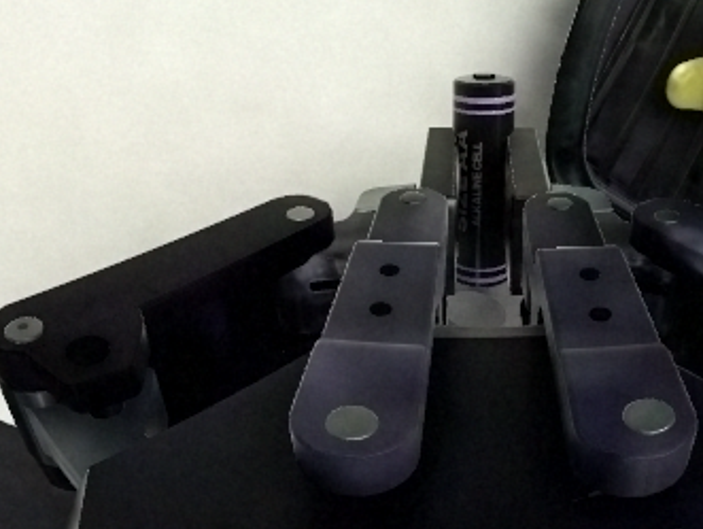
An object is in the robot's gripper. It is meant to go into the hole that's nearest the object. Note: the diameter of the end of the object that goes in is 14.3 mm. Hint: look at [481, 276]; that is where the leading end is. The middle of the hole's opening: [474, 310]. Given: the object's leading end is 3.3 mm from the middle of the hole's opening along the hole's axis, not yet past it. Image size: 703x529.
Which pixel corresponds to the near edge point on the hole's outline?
[469, 329]

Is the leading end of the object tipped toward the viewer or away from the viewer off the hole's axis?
toward

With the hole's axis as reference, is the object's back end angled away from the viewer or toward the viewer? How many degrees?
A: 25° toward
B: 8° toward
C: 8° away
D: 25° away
C

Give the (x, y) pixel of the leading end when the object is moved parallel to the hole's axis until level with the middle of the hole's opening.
[478, 286]

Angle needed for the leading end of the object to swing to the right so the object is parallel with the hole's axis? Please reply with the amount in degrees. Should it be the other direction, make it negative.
-12

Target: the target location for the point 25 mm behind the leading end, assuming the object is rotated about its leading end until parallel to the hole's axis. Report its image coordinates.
[504, 189]

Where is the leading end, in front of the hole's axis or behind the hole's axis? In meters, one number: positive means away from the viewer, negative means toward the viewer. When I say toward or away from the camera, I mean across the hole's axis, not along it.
0.0099

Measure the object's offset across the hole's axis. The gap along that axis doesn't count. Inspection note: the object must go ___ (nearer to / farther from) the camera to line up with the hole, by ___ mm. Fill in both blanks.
Nearer to, 9.9 mm
